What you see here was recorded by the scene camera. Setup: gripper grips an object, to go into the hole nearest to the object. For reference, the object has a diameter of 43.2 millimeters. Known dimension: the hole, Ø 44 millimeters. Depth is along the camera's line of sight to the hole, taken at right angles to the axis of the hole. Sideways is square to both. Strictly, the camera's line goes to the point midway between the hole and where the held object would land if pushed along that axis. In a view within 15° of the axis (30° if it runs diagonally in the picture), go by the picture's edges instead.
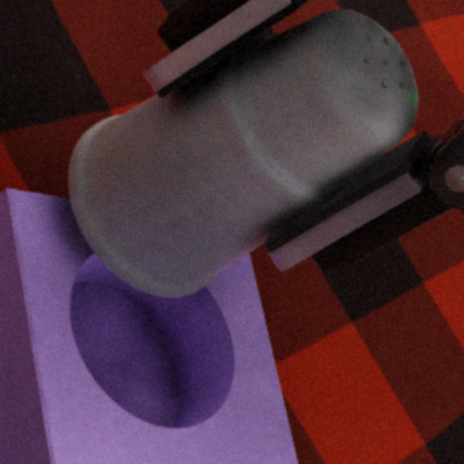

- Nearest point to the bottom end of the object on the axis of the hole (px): (172, 322)
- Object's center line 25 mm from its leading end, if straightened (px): (216, 155)
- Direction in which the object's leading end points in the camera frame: [-0.72, 0.38, 0.59]

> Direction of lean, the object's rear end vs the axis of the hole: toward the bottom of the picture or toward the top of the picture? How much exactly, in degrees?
4° down

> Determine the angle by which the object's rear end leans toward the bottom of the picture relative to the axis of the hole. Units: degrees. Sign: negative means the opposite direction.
4
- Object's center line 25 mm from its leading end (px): (220, 163)
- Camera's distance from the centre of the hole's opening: 31.6 cm
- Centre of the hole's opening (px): (155, 333)

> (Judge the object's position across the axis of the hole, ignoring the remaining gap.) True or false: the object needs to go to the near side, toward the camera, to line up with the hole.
True

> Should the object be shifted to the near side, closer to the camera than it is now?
Yes
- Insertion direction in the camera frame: [-0.68, 0.44, 0.59]
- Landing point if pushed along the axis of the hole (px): (129, 220)
